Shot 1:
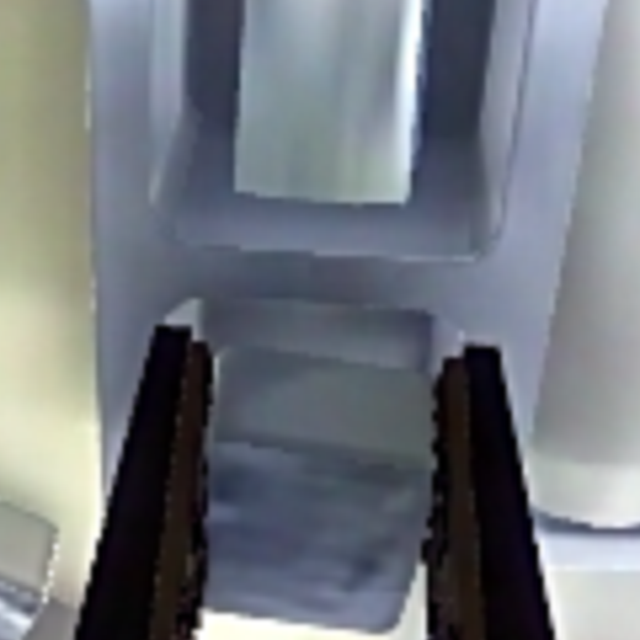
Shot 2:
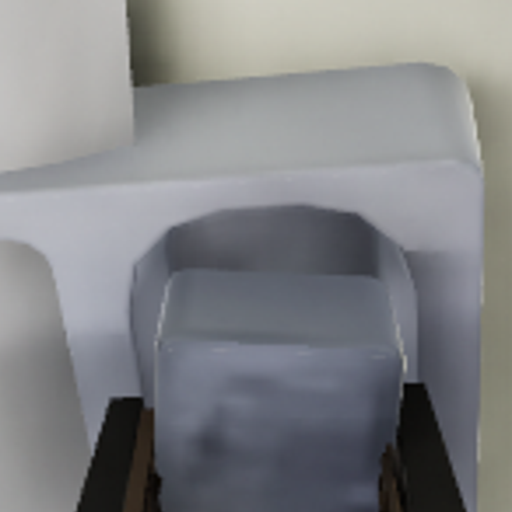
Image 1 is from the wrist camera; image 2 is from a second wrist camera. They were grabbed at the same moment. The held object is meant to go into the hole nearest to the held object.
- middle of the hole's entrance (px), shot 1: (310, 417)
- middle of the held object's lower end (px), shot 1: (312, 441)
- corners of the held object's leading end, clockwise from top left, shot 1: (220, 331), (449, 367), (395, 537), (188, 506)
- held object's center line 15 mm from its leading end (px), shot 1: (308, 533)
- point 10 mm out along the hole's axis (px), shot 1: (307, 472)
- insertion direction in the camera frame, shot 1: [-0.04, -0.52, 0.85]
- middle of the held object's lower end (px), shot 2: (272, 373)
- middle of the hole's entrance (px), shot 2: (275, 351)
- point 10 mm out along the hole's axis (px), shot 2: (277, 399)
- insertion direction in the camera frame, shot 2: [0.07, -0.46, 0.89]
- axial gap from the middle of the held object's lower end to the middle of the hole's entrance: 4.5 mm
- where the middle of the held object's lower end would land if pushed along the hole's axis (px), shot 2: (272, 352)
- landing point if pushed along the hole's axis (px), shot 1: (314, 416)
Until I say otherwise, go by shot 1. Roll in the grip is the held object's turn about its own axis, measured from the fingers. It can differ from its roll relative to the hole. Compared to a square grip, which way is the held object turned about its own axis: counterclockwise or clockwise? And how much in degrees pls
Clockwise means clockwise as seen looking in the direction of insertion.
clockwise, 7.3 deg
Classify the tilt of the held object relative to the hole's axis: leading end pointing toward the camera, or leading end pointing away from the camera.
toward
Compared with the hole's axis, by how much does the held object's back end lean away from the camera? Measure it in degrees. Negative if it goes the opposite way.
2.8
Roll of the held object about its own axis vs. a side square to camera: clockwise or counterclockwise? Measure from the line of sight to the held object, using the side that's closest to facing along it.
clockwise
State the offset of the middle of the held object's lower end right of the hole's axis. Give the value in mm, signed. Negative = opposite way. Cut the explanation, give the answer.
0.5
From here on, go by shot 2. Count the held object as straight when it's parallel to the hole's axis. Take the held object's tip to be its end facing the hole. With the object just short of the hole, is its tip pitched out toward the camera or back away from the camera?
Back away from the camera
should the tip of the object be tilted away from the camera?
no
